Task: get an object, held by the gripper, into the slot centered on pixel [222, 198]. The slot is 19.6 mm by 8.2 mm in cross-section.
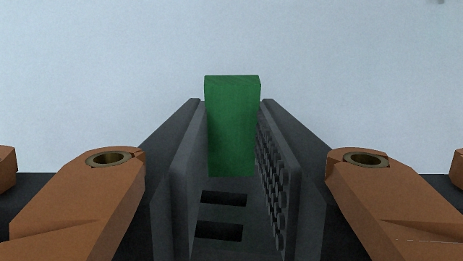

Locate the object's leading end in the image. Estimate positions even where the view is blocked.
[230, 170]
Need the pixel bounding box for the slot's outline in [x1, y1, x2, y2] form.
[195, 189, 247, 207]
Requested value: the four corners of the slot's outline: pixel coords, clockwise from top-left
[200, 189], [247, 194], [245, 207], [195, 202]
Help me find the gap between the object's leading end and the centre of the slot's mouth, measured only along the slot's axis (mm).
5.5
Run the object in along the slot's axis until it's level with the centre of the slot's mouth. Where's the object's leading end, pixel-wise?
[230, 181]
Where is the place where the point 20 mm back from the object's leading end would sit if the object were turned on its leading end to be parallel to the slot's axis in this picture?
[231, 127]
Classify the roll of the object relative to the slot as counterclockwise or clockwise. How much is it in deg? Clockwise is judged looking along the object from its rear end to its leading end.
10° counterclockwise
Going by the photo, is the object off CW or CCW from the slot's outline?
It's off 10° CCW.
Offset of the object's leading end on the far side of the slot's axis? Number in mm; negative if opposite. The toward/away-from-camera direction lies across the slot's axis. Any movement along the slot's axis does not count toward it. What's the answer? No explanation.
11.1
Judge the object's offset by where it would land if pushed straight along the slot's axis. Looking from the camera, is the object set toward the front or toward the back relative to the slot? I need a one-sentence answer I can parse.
It is set toward the back.
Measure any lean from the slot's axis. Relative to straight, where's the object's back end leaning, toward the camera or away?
It's leaning toward the camera.
